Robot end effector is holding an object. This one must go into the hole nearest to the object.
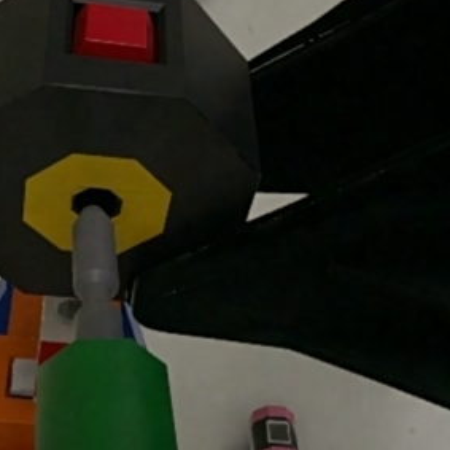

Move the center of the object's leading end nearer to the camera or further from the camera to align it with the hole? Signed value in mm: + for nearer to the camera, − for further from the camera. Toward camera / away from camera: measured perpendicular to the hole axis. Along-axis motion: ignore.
-7
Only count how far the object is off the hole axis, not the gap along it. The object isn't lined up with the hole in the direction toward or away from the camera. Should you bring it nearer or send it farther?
Farther
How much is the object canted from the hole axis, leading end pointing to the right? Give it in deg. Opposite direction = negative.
-3
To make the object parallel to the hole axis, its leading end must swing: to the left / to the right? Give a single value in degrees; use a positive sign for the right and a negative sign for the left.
3
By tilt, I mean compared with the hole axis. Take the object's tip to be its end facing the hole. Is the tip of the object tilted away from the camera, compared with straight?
Yes
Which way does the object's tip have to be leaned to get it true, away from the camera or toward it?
Toward
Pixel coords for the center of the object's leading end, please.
(92, 212)
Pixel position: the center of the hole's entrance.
(96, 206)
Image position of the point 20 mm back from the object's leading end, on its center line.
(97, 306)
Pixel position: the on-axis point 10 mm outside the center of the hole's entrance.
(95, 256)
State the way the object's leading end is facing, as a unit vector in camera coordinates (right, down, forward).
[-0.12, -0.59, 0.80]
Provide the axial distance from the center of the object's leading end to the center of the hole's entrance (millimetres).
7 mm
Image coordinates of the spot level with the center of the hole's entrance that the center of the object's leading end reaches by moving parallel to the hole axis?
(93, 176)
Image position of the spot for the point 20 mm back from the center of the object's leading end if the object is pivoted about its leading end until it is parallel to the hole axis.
(88, 326)
